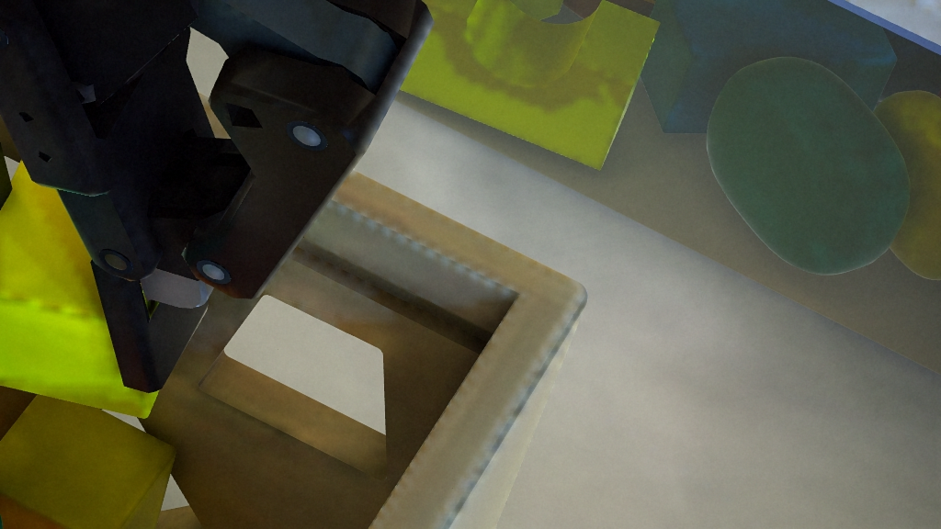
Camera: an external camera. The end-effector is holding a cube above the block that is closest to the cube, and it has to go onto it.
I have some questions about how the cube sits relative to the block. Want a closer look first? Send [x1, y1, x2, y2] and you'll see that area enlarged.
[0, 119, 410, 529]
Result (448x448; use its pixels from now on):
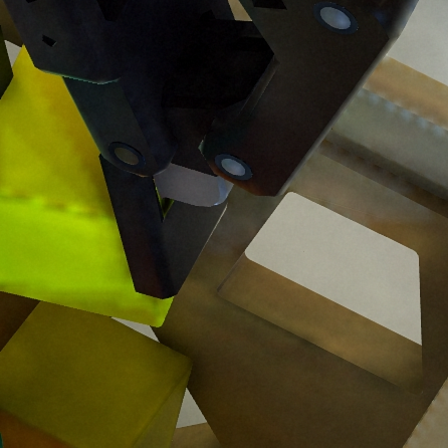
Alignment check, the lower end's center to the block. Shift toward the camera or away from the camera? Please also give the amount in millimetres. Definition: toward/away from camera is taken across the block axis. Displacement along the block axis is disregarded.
5.0 mm away
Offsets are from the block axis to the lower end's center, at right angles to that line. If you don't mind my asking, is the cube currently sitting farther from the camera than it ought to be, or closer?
closer
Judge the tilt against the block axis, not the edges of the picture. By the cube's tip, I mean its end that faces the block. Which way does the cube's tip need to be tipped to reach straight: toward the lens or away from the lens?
Toward the lens, by 10°.
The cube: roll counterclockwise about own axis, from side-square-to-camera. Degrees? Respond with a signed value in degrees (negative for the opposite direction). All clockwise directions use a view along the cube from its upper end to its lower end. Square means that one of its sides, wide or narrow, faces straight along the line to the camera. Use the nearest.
-32
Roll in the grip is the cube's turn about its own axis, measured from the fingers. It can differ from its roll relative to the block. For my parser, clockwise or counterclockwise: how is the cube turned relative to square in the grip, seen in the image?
counterclockwise
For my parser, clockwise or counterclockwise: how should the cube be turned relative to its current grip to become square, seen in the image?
clockwise
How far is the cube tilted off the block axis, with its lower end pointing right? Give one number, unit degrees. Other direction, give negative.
15
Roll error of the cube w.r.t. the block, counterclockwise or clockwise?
Counterclockwise
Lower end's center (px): (106, 236)
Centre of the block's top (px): (83, 374)
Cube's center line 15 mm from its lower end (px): (93, 182)
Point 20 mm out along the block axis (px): (101, 298)
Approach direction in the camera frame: [-0.24, 0.68, 0.69]
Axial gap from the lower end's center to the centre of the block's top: 40.4 mm
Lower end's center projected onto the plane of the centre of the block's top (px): (69, 394)
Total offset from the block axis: 5.3 mm
